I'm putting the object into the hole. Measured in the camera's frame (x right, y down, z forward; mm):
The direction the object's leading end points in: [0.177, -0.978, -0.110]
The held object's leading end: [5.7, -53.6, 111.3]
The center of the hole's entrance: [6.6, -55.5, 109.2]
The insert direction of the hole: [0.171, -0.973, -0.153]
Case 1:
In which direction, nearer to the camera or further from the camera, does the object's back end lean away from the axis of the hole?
nearer
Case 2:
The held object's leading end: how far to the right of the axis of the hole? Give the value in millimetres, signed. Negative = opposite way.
-0.6
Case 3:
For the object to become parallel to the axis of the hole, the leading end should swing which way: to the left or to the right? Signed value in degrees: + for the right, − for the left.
-0.4
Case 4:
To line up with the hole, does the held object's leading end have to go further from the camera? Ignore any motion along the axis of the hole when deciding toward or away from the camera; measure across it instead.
no
